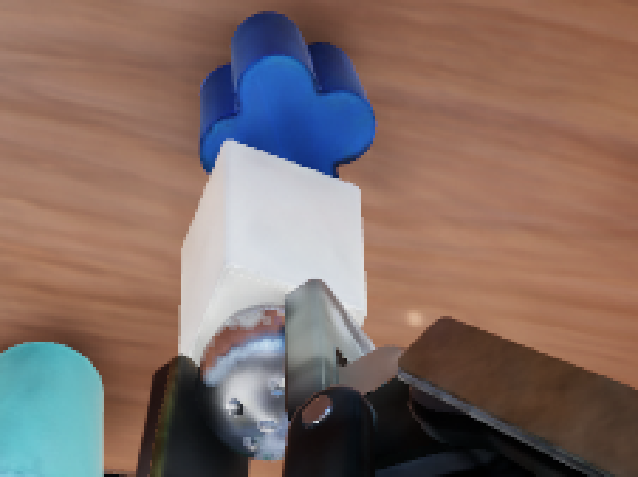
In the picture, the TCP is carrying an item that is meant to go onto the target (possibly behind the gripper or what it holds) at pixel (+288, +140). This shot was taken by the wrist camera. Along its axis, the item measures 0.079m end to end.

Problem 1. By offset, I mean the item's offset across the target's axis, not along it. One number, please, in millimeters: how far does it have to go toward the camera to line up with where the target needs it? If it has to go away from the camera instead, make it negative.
+15 mm

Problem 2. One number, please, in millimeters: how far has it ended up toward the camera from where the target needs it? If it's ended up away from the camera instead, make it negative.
-15 mm

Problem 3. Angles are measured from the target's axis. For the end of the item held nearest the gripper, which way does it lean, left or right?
left

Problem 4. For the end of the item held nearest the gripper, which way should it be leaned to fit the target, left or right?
right

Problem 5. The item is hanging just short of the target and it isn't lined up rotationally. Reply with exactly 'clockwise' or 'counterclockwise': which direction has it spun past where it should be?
counterclockwise

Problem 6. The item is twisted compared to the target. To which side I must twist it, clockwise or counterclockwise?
Clockwise

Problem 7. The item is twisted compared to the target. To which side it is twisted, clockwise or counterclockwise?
Counterclockwise

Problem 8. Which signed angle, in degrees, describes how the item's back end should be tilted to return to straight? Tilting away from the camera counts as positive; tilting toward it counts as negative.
+2°

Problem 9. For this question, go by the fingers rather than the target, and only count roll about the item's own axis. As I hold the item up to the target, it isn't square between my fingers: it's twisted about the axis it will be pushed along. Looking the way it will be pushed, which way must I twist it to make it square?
Clockwise

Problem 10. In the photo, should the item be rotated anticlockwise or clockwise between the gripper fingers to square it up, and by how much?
It should be rotated 34° clockwise between the fingers.

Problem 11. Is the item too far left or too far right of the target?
left

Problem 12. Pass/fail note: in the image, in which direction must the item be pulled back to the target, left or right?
Right
